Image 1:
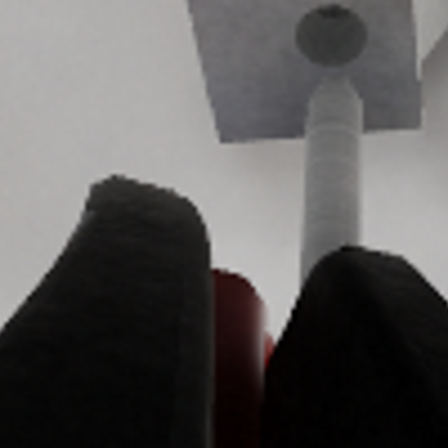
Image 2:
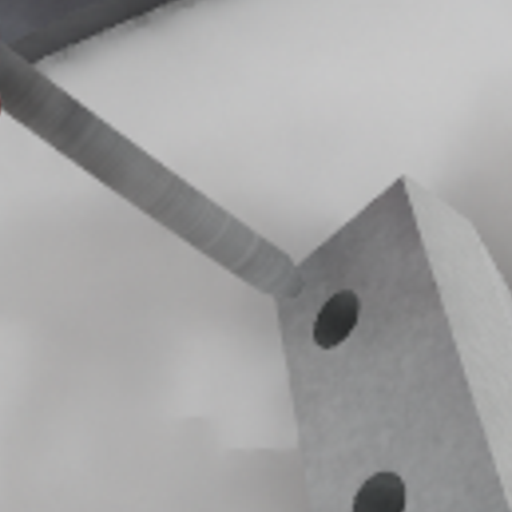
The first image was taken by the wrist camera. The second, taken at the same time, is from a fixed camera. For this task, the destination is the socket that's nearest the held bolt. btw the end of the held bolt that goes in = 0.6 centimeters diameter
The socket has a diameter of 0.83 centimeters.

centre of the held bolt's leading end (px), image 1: [335, 82]
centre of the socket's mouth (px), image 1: [331, 36]
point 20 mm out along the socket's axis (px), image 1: [326, 147]
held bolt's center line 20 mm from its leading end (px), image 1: [331, 213]
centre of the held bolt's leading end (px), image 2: [297, 289]
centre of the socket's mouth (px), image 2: [336, 319]
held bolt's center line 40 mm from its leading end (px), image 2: [44, 108]
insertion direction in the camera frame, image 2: [0.65, 0.52, 0.56]
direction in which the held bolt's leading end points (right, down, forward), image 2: [0.66, 0.57, 0.49]
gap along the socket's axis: 6 mm
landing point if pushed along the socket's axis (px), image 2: [331, 310]
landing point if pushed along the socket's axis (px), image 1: [336, 51]
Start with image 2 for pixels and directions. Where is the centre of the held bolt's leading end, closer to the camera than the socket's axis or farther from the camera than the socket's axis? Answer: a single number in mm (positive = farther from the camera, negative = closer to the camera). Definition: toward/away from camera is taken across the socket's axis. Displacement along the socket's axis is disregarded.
+2
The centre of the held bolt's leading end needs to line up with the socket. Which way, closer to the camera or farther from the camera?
closer
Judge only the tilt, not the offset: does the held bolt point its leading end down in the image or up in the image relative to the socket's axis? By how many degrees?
down, 3 degrees
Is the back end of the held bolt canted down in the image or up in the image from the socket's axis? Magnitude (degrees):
up, 3 degrees
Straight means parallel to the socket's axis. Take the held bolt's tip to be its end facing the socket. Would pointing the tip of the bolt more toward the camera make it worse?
Yes
